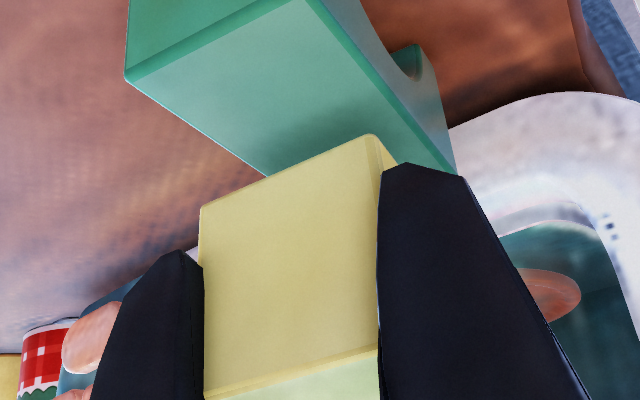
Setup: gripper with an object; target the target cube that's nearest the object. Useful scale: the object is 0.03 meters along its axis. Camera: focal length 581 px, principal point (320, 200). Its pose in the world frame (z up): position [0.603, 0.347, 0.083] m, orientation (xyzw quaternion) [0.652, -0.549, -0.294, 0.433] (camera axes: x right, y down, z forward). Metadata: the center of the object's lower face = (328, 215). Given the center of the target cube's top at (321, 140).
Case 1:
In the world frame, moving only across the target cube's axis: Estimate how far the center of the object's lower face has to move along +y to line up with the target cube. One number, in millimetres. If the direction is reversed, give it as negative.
0.2
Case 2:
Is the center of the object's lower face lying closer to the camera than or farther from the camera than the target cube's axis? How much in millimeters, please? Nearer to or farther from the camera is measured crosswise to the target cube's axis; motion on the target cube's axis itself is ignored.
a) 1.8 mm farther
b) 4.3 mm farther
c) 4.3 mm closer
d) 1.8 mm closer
a
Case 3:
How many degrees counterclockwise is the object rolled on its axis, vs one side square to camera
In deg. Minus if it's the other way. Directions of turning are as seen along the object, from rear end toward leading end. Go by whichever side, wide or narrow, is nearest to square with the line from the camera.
25.7
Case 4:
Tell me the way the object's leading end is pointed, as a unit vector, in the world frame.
[-0.15, -0.05, -0.99]
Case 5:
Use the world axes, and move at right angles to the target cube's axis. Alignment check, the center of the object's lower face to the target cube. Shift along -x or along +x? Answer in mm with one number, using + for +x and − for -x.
1.8
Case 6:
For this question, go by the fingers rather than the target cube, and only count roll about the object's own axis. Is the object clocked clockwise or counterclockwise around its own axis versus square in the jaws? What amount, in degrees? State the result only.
0.2° clockwise
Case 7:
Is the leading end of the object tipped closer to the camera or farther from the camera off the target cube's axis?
farther
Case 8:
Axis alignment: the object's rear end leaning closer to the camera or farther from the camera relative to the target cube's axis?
closer
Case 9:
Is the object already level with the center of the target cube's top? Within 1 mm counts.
no
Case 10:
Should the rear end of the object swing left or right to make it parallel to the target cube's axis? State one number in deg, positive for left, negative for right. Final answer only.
-0.2
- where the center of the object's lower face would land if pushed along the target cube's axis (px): (320, 146)
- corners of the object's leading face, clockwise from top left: (196, 204), (372, 127), (446, 225), (297, 277)
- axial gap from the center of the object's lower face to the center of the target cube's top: 13.1 mm
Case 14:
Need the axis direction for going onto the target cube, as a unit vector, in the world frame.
[0.00, 0.00, -1.00]
